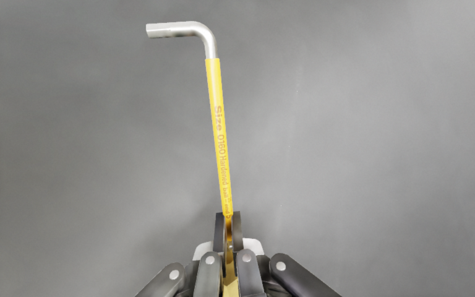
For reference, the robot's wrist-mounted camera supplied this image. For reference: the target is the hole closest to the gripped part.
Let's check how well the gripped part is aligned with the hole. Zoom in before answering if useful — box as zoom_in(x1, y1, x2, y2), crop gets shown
zoom_in(180, 197, 280, 297)
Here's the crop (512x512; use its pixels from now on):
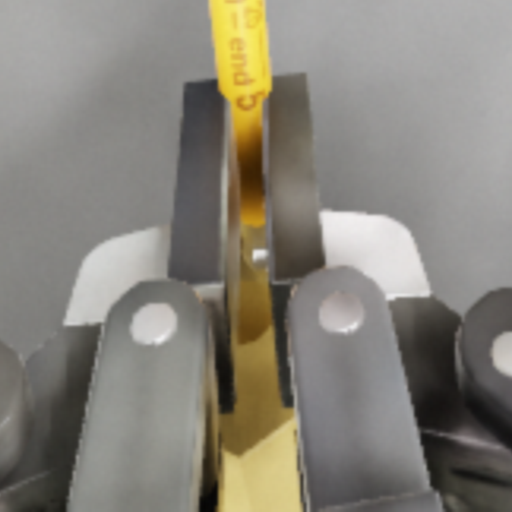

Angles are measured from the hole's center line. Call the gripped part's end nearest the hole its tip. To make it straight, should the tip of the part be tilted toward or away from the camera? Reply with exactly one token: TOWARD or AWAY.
TOWARD

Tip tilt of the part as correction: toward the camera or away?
As correction, the tip should be tilted 1.7° toward the camera.

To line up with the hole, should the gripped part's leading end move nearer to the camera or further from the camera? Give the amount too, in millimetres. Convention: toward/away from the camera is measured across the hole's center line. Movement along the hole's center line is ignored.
7 mm nearer

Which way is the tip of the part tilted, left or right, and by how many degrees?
Left, 4.1 degrees

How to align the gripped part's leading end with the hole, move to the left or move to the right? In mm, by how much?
5 mm left

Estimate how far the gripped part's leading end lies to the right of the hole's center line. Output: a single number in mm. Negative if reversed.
5
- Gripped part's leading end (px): (263, 258)
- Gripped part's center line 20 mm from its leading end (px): (253, 165)
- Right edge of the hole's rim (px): (275, 301)
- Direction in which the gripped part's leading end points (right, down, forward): [0.06, 0.92, 0.39]
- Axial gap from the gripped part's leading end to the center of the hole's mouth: 1 mm
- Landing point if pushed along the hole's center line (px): (264, 264)
